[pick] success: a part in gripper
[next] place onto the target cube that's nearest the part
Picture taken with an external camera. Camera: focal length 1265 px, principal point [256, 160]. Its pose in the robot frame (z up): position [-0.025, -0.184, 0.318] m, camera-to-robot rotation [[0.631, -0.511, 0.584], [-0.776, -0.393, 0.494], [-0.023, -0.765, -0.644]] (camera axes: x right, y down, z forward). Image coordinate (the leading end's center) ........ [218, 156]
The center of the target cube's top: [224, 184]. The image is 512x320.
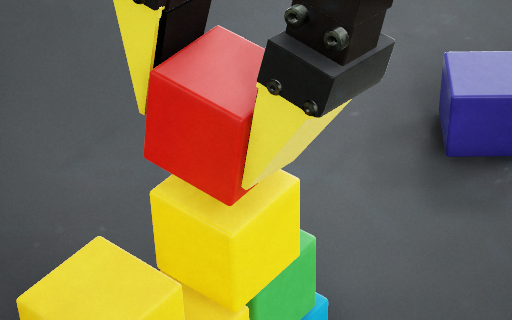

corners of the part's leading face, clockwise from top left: [141, 158], [208, 108], [293, 155], [230, 209]
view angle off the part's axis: 49.8°
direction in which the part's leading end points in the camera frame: [-0.11, 0.76, 0.64]
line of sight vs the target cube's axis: 48.9°
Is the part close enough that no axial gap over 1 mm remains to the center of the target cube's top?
no
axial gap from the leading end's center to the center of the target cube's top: 5 mm
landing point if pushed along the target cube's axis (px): [219, 171]
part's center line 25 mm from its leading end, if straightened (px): [214, 83]
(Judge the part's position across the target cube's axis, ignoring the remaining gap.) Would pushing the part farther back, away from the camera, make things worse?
Yes
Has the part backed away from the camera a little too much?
Yes
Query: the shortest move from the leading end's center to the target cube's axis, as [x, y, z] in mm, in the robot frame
[-3.1, -4.6, 0.0]
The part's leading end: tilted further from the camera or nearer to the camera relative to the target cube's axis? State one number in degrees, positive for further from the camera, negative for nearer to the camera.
0.8
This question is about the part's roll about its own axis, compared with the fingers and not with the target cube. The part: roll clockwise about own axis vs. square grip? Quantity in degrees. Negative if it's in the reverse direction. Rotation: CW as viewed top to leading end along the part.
-1.9
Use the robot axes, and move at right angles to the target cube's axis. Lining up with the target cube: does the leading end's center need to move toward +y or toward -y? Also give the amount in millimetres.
-y, 5 mm
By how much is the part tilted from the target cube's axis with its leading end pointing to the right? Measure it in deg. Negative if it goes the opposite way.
-7.7
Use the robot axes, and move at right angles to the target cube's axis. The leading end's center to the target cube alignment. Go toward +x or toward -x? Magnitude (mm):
-x, 3 mm
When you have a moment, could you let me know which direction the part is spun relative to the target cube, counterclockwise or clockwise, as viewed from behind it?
Counterclockwise
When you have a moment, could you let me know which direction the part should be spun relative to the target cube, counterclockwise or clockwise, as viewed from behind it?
Clockwise
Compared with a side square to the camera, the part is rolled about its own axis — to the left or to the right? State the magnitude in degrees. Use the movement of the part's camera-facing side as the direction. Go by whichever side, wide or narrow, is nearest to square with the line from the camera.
left, 32.3°
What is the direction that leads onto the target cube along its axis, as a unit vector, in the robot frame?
[0.00, 0.00, -1.00]
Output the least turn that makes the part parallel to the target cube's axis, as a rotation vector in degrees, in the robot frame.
[-6, -5, 0]
